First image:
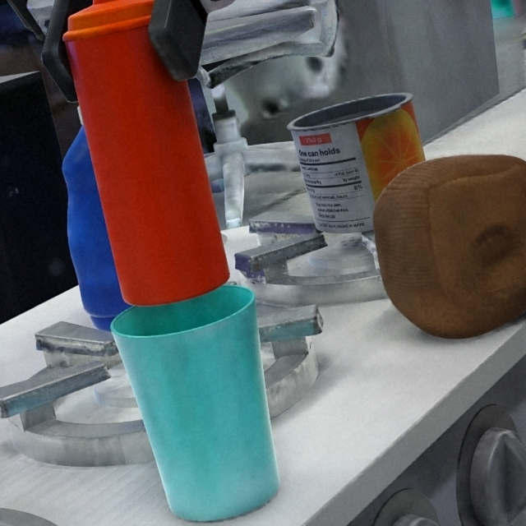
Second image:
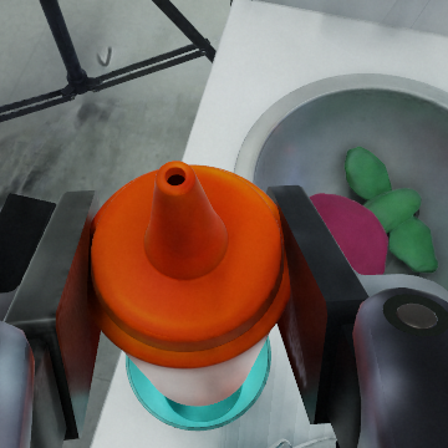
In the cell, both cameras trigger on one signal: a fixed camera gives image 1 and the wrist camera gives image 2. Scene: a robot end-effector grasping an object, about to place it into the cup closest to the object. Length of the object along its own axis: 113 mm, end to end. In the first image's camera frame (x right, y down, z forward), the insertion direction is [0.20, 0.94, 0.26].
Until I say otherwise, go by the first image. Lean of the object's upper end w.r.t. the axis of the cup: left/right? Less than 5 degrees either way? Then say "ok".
ok
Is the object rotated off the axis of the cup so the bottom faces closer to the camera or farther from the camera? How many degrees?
closer, 1 degree
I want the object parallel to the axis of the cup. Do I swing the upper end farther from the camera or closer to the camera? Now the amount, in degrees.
closer, 1 degree
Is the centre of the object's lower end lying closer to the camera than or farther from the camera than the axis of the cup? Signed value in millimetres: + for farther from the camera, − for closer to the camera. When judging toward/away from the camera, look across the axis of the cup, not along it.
-0.1
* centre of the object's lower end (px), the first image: (177, 289)
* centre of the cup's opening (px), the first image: (182, 309)
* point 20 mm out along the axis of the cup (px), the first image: (169, 251)
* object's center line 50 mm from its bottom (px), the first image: (143, 139)
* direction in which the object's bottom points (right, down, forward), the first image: [0.20, 0.95, 0.24]
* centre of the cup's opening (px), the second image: (198, 352)
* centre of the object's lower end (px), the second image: (198, 347)
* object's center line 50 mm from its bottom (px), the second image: (194, 309)
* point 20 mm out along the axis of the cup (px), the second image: (196, 339)
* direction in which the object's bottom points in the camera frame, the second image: [-0.03, 0.40, 0.92]
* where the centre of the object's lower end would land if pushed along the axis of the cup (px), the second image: (199, 351)
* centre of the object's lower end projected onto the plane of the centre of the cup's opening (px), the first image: (182, 309)
